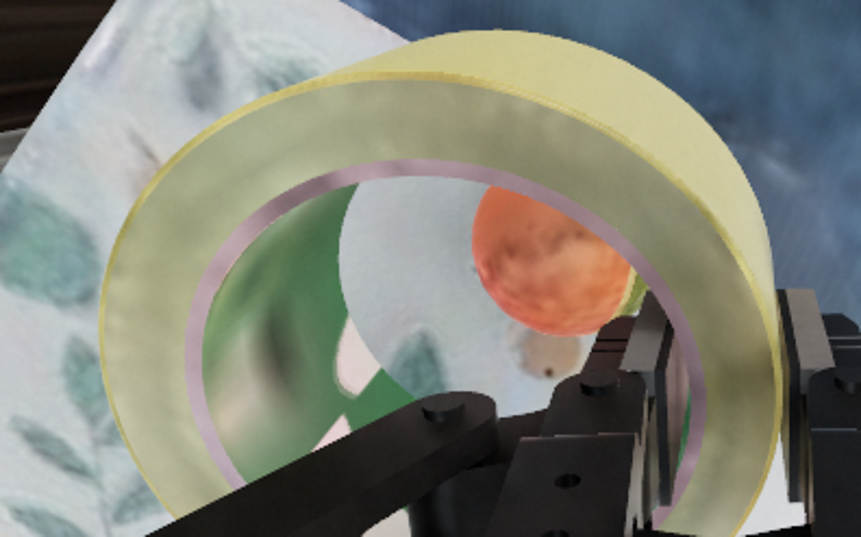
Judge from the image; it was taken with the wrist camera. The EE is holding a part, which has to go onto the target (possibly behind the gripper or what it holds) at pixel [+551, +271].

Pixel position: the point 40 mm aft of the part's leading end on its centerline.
[467, 381]

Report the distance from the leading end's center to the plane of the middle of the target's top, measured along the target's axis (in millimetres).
20 mm

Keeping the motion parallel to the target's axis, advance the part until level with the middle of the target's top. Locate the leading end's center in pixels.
[545, 257]

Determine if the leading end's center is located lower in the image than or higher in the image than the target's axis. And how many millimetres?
Higher, 3 mm

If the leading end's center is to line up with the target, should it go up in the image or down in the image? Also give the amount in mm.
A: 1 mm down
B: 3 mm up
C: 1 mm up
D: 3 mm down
D

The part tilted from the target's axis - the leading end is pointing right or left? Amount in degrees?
0°

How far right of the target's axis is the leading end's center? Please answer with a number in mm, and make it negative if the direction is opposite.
-1

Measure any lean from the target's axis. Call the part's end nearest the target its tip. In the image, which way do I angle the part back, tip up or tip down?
Tip down

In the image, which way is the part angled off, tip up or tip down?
Tip up
